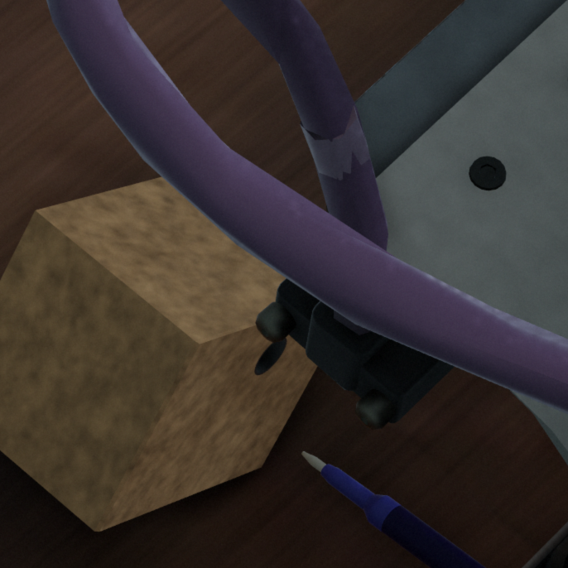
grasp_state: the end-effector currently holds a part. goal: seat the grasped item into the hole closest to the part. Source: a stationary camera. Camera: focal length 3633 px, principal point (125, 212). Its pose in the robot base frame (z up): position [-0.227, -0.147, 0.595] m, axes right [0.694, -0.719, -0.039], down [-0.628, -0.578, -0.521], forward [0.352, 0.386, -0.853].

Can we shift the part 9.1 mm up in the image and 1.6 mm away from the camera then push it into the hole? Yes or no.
No. Swing the part's rear end 3° down in the image and 7° away from the camera, pivoting on its leading end. Then make that move, and slide it straight in.
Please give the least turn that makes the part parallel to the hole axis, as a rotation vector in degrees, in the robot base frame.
[7, 0, 0]
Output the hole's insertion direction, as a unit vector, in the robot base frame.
[0.00, 1.00, 0.00]
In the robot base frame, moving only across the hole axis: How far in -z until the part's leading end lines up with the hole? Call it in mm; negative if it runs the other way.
-1.8
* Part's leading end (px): (302, 452)
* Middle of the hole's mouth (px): (270, 356)
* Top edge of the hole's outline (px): (284, 339)
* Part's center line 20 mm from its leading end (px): (392, 519)
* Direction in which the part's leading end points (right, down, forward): [-0.71, -0.51, 0.49]
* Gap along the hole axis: 15.6 mm
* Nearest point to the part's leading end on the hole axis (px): (339, 412)
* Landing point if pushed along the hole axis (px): (233, 396)
